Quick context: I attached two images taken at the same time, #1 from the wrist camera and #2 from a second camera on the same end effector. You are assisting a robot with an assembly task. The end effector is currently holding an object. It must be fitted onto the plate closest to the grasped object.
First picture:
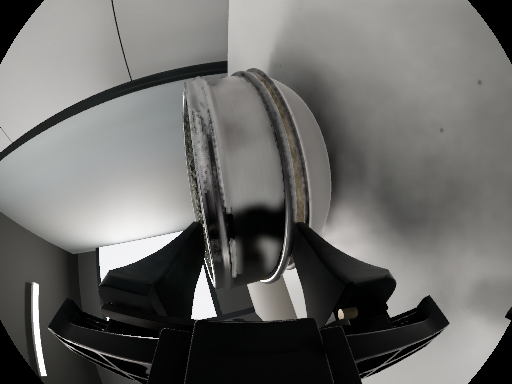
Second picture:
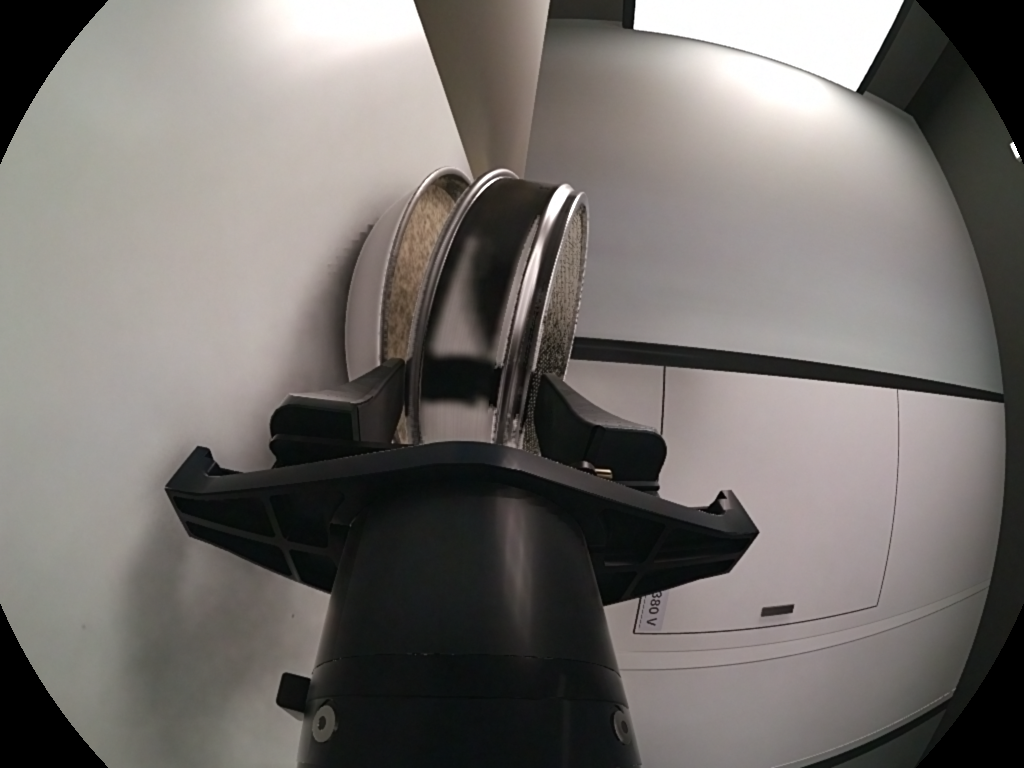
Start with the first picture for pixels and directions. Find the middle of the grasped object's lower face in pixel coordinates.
(240, 179)

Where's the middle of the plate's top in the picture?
(256, 171)

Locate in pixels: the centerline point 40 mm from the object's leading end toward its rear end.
(201, 185)

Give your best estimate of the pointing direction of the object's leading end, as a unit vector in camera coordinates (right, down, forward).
[0.92, -0.16, 0.35]

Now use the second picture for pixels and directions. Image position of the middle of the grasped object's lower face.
(485, 336)

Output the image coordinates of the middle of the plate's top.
(459, 329)

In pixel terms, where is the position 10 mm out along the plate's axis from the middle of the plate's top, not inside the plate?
(473, 329)

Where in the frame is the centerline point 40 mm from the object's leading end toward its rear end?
(545, 348)

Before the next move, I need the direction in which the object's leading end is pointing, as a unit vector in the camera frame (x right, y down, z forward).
[-0.96, -0.22, 0.20]

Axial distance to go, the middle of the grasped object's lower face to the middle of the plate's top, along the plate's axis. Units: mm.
21.0 mm

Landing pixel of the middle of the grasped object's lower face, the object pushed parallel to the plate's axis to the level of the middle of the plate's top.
(453, 334)

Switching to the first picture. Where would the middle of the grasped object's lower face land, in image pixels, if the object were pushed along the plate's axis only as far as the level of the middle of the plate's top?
(260, 175)

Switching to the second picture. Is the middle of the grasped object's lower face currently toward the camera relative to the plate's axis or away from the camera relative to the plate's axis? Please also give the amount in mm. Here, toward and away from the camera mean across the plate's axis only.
toward, 11.2 mm

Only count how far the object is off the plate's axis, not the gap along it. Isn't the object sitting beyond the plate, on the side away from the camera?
No

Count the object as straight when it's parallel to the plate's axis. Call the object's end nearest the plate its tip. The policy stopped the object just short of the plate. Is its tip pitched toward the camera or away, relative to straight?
Its tip is pitched away from the camera.

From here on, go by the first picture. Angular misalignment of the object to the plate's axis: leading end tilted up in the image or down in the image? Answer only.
down

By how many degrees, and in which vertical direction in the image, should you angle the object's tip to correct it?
3° up
